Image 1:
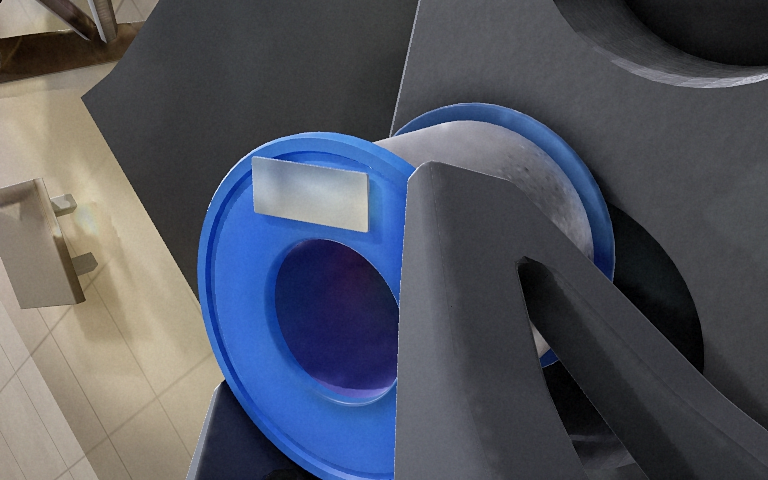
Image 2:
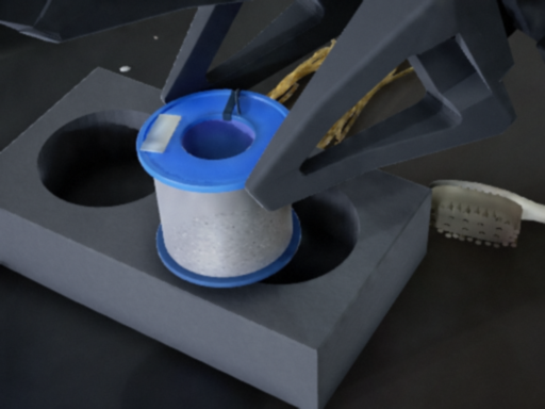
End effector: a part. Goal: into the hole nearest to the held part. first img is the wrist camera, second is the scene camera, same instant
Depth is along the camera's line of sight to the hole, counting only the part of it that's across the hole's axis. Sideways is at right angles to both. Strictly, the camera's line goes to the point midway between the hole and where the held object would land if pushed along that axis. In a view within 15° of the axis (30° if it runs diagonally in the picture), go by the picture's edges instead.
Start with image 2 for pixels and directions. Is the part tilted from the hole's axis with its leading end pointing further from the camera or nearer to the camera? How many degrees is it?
Nearer, 4°
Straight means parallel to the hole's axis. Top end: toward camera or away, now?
away
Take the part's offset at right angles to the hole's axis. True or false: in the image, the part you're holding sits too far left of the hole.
True
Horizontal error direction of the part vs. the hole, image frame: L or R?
L
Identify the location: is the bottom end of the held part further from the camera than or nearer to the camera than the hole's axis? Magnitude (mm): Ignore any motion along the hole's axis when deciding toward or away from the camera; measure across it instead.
Nearer, 6.6 mm
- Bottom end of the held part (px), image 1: [479, 241]
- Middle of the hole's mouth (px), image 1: [546, 329]
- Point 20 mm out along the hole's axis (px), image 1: [485, 377]
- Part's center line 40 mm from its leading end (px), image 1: [336, 320]
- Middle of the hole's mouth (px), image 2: [281, 225]
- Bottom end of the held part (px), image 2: [228, 237]
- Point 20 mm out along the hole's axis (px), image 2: [279, 181]
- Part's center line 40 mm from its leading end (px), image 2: [218, 139]
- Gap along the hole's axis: 3.0 mm
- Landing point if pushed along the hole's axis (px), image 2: [229, 243]
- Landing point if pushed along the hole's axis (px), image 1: [488, 236]
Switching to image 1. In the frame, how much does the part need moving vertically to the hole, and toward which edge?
18.7 mm, toward the bottom edge
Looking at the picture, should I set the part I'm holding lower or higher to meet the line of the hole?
lower
